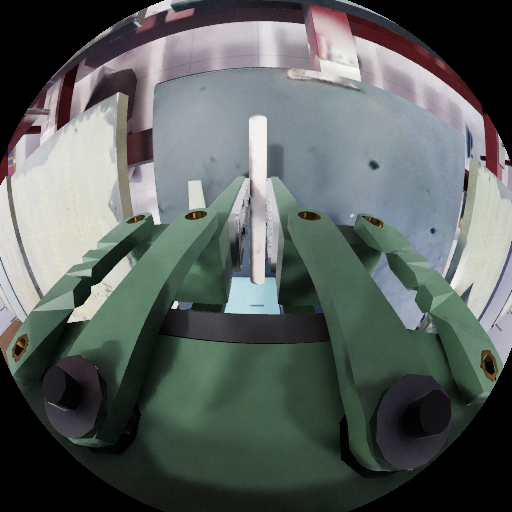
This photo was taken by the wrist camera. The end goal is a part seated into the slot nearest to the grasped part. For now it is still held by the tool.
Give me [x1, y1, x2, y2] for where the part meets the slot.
[210, 230, 310, 330]
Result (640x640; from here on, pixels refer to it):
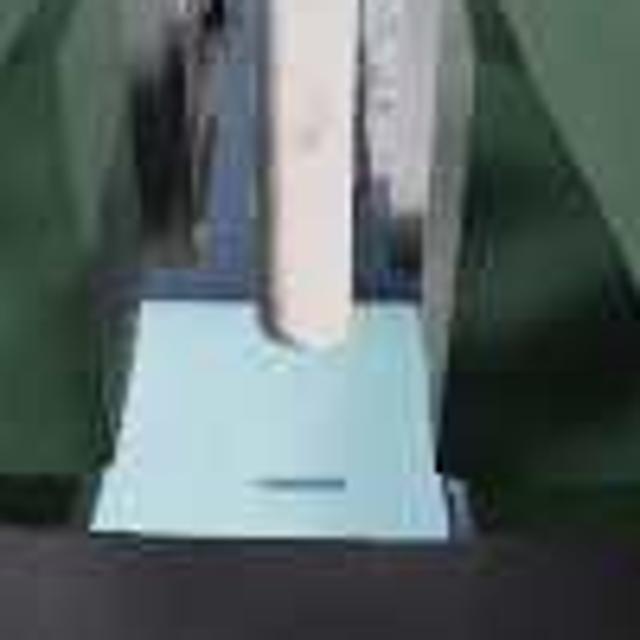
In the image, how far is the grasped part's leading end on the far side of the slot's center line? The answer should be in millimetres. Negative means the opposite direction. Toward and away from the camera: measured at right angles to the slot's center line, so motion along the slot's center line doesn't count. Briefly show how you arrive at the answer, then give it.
Leading end at (302, 347), slot at (298, 483)
Gap along the axis ≈ 25.2 mm
Pushed straight in, it lands at (303, 499)
Its miss has a component of 15.9 px to the near side
Scale that way ≈ 4.69 px/mm
Offset = 15.9 / 4.69 = 3.4 mm
Answer: -3.4
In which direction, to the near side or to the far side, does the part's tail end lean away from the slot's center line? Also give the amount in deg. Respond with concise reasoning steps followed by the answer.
If it were straight, the part would be seen about 56° from end-on
It's seen about 56° from end-on
Its tail end leans 56 - 56 = 0°
Answer: 0 degrees
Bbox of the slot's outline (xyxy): [252, 476, 344, 490]
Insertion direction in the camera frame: [0.01, 0.90, 0.43]
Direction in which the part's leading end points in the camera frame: [0.00, 0.90, 0.43]
